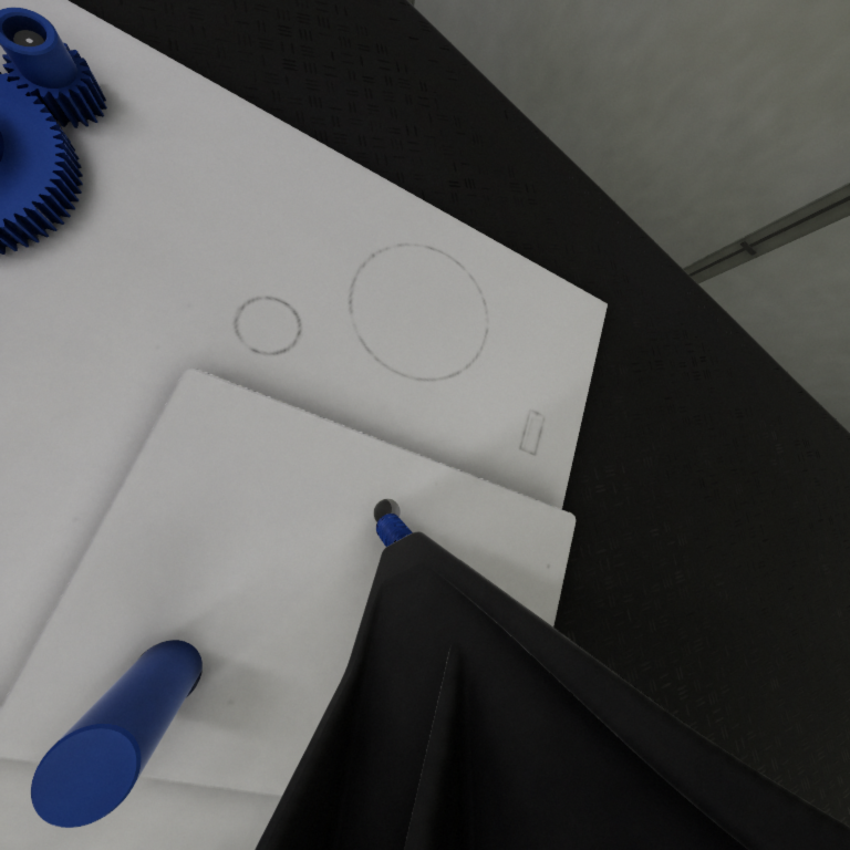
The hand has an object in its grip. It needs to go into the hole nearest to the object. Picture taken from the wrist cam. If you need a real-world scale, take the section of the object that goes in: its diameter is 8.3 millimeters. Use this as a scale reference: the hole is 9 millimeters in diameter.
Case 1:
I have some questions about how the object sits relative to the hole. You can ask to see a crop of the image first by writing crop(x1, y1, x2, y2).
crop(330, 460, 450, 580)
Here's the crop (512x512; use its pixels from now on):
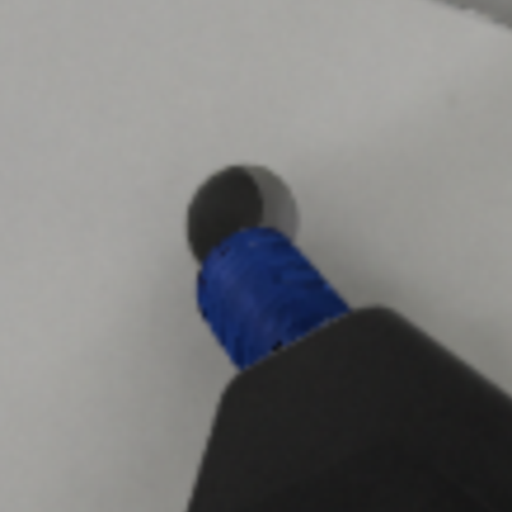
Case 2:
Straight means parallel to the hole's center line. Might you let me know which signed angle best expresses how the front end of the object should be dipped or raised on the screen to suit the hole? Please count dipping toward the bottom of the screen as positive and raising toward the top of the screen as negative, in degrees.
+17°
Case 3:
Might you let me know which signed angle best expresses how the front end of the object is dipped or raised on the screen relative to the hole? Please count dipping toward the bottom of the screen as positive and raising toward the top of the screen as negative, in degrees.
-17°
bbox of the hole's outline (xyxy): [188, 165, 298, 281]
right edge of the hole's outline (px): (298, 221)
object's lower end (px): (247, 279)
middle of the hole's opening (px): (243, 222)
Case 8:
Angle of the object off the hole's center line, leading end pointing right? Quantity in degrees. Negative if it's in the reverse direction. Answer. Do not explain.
-7
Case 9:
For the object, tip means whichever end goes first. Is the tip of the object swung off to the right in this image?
No.
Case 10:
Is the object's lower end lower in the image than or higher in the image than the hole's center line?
lower
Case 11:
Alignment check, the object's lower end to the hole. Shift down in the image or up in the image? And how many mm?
up, 3.0 mm
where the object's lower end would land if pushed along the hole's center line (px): (219, 262)
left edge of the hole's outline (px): (187, 224)
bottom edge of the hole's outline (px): (242, 281)
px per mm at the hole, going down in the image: 12.9
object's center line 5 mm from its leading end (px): (269, 307)
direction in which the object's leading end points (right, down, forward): [-0.40, -0.14, 0.91]
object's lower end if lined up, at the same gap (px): (274, 235)
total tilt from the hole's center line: 18 degrees
